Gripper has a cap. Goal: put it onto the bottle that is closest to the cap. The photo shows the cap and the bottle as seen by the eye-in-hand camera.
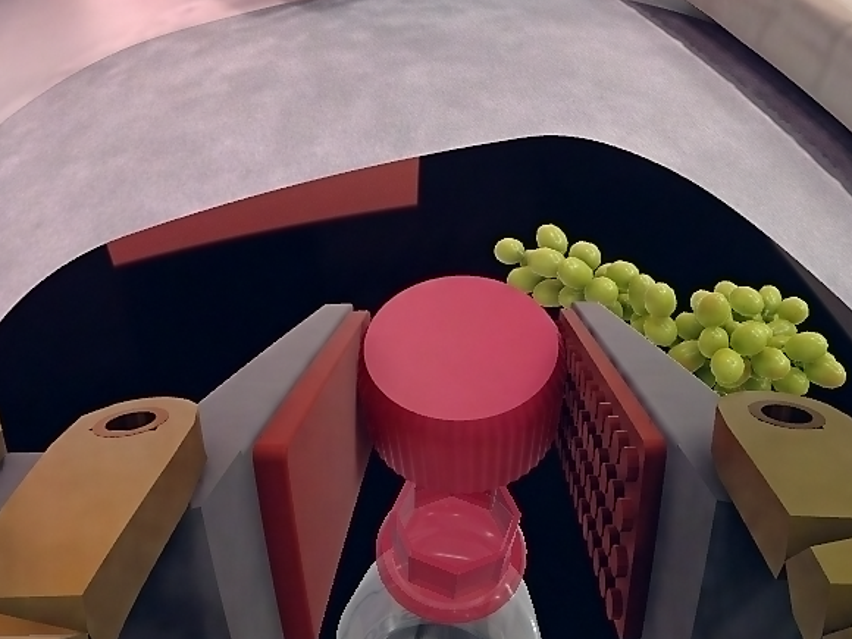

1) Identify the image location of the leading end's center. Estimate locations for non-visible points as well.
(462, 409)
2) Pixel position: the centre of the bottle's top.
(455, 514)
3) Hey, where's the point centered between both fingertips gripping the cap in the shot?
(462, 375)
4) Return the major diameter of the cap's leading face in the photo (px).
192 px
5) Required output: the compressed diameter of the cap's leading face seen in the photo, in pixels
155 px
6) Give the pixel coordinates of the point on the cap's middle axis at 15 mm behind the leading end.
(461, 346)
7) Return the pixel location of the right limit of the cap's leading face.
(559, 417)
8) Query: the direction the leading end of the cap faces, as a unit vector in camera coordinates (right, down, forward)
[-0.03, 0.54, 0.84]
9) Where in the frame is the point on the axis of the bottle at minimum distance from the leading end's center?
(467, 424)
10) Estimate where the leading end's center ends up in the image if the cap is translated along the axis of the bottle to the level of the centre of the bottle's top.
(452, 501)
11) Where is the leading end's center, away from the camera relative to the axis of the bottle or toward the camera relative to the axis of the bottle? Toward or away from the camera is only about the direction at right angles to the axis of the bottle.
Away
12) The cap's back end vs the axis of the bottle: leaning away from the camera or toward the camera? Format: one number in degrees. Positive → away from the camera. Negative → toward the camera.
-1
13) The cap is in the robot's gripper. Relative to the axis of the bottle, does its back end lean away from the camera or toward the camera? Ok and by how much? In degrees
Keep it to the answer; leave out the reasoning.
Toward, 1°
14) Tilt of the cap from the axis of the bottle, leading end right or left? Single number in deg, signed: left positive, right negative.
-5
